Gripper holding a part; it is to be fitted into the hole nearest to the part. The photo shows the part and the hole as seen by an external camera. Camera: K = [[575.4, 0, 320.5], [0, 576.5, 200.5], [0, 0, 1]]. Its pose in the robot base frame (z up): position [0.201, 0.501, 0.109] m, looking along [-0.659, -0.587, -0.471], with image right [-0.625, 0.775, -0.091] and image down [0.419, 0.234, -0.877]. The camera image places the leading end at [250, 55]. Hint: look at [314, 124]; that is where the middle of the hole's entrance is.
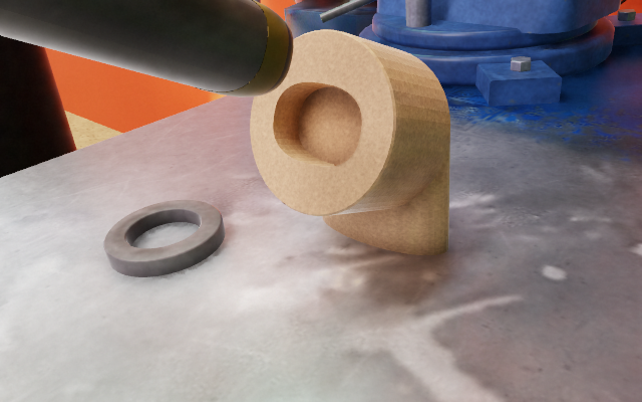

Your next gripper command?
Tilt the part's back end 5° toward the bottom of the picture, pivoting on its leading end. Move the part 15 mm toward the bottom of the picture and 3 mm away from the viewer. Then slide it straight in.

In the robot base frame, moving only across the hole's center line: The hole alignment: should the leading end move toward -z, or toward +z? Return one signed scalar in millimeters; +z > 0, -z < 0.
-14

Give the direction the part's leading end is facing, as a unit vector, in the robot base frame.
[-0.88, -0.01, -0.47]

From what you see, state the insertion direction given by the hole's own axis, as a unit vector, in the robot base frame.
[-0.92, 0.00, -0.39]

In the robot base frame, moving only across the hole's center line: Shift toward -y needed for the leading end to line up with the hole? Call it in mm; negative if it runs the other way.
2

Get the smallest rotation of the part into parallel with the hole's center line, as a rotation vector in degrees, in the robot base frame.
[0, 5, -1]
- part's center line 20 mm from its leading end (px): [184, 31]
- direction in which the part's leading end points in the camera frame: [0.58, 0.04, 0.81]
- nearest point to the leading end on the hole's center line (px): [235, 116]
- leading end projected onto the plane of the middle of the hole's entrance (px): [329, 72]
